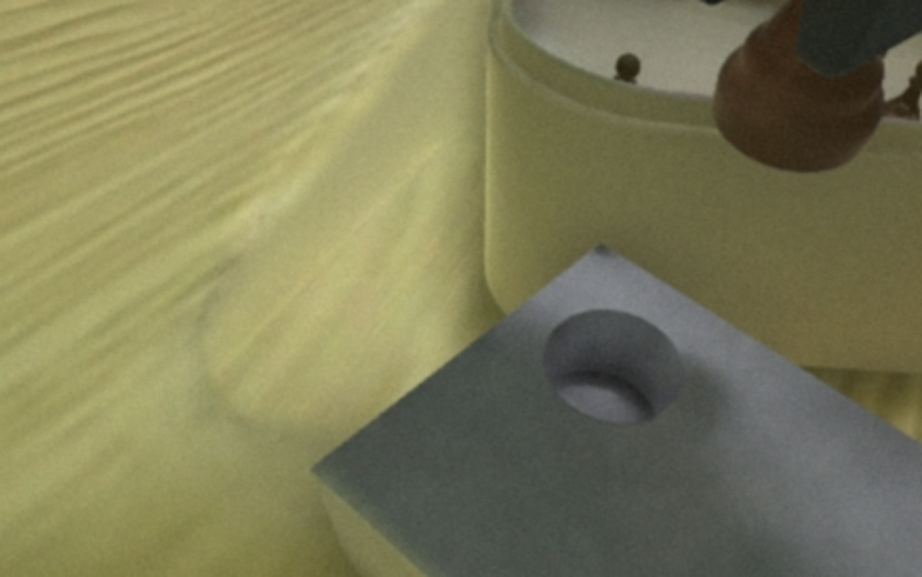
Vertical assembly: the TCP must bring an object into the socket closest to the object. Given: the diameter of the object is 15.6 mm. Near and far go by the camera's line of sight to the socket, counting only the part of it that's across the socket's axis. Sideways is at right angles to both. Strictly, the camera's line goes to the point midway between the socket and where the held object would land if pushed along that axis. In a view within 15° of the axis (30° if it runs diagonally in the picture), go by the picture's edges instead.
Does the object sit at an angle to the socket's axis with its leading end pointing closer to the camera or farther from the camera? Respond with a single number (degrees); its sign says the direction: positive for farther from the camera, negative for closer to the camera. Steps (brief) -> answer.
If it were straight, the object would be seen about 65° from end-on
It's seen about 57° from end-on
Its top leans 65 - 57 = 8° closer to the camera, so its leading end points farther from the camera
Final answer: 8
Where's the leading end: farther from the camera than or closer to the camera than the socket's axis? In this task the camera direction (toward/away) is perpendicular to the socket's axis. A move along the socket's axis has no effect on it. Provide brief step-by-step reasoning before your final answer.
Leading end at (787, 121), socket at (614, 362)
Gap along the axis ≈ 34.6 mm
Pushed straight in, it lands at (687, 346)
Its miss has a component of 40.4 px farther from the camera
Scale that way ≈ 5.3 px/mm
Offset = 40.4 / 5.3 = 7.6 mm
Final answer: Farther
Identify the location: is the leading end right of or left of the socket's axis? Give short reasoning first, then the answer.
Leading end at (787, 121), socket at (614, 362)
Gap along the axis ≈ 34.6 mm
Pushed straight in, it lands at (687, 346)
Its miss has a component of 62.6 px right
Scale that way ≈ 7.16 px/mm
Offset = 62.6 / 7.16 = 8.7 mm
Final answer: Right
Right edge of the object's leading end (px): (866, 143)
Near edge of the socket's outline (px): (590, 416)
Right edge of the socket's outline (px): (682, 387)
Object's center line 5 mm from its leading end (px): (807, 73)
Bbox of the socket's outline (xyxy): [543, 309, 684, 422]
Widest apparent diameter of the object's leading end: 160 px
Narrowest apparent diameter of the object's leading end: 96 px
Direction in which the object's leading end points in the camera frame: [-0.06, 0.51, 0.86]
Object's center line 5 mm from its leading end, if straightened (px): (810, 70)
